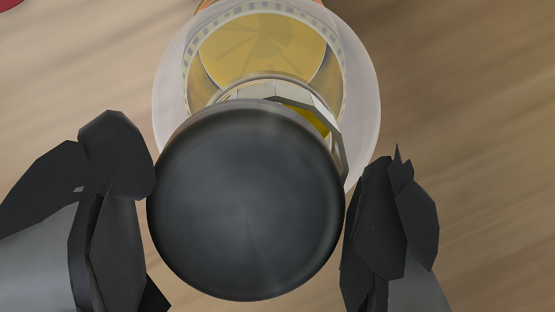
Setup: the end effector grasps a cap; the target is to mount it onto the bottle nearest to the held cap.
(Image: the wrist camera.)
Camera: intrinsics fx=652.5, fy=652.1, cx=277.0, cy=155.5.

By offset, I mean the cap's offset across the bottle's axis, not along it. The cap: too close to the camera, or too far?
Too far
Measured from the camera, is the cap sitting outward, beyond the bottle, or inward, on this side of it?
Outward
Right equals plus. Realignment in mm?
6.3 mm
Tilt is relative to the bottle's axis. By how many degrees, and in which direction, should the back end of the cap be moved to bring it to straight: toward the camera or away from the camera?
6°, away from the camera
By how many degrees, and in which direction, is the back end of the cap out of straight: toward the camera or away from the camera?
6°, toward the camera
